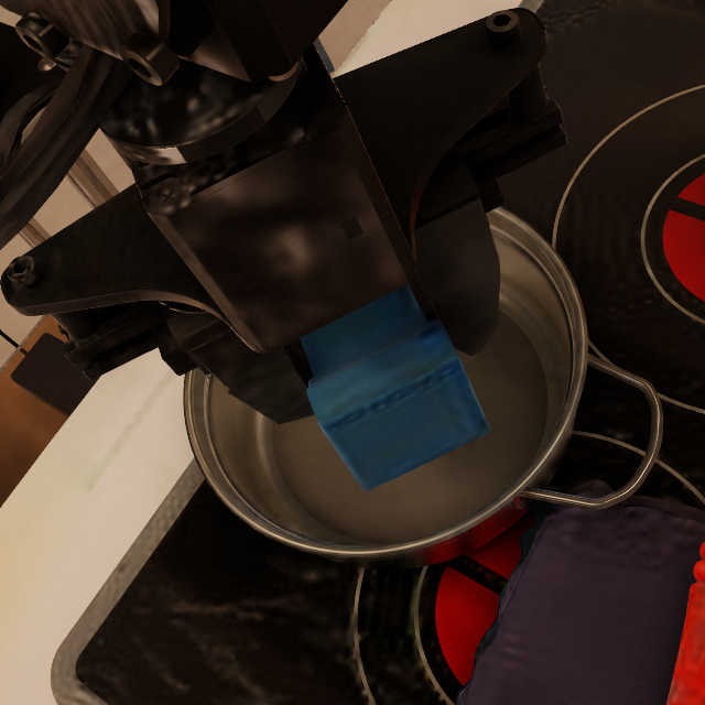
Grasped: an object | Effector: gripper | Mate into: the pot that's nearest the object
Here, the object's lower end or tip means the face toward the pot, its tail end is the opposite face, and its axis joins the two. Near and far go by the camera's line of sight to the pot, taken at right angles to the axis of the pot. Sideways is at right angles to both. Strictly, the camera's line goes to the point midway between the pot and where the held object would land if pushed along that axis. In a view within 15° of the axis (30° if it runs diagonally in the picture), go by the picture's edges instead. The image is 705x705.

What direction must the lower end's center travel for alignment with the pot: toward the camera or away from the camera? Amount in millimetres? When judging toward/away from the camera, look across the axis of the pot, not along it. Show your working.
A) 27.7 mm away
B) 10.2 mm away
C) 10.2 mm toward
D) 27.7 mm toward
Lower end at [381, 358], pot at [375, 354]
Gap along the axis ≈ 13.2 mm
Pushed straight in, it lands at [396, 384]
Its miss has a component of 36.4 px toward the camera
Scale that way ≈ 3.58 px/mm
Offset = 36.4 / 3.58 = 10.2 mm
Final answer: B
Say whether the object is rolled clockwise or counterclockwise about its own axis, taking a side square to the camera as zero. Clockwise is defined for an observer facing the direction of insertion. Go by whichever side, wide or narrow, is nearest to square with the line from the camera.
Clockwise
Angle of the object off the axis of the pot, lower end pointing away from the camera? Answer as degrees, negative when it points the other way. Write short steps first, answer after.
Lower end at [381, 358]
10 mm back along its center line: [367, 332]
If it were straight, that would be at [368, 336]
The difference has a component of 4.2 px away from the camera
At about 3.83 px/mm, that's 4.2 / 3.83 = 1.1 mm
Its tail end leans asin(1.1 / 10) = 6° that way, so its lower end points toward the camera
Final answer: -6
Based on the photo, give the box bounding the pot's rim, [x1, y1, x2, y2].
[194, 193, 576, 545]
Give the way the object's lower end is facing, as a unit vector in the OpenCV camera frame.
[0.32, 0.56, 0.77]
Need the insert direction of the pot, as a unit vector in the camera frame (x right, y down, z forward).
[0.29, 0.47, 0.83]
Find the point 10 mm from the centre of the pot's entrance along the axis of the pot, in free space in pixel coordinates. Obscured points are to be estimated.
[363, 334]
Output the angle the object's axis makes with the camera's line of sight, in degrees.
39 degrees
